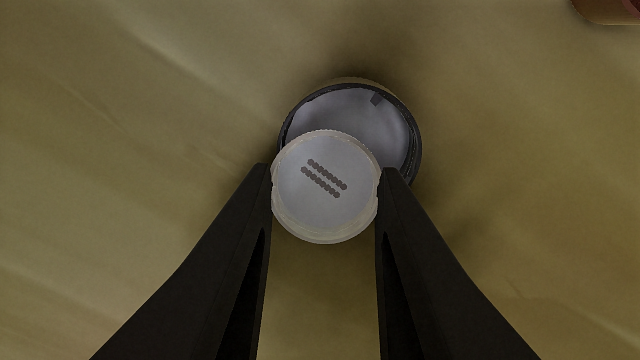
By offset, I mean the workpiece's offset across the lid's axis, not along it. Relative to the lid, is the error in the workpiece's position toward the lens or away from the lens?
Away from the lens
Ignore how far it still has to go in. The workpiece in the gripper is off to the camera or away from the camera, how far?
Away from the camera, 5.4 mm.
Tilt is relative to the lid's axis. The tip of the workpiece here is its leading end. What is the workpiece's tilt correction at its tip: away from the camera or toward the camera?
The tip needs 14.4° toward the camera.
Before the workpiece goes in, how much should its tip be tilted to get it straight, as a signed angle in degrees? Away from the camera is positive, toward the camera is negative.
-14.4°
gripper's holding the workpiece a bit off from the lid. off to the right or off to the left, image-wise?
to the left
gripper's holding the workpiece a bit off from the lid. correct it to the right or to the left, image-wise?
to the right
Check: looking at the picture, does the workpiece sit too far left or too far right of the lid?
Too far left
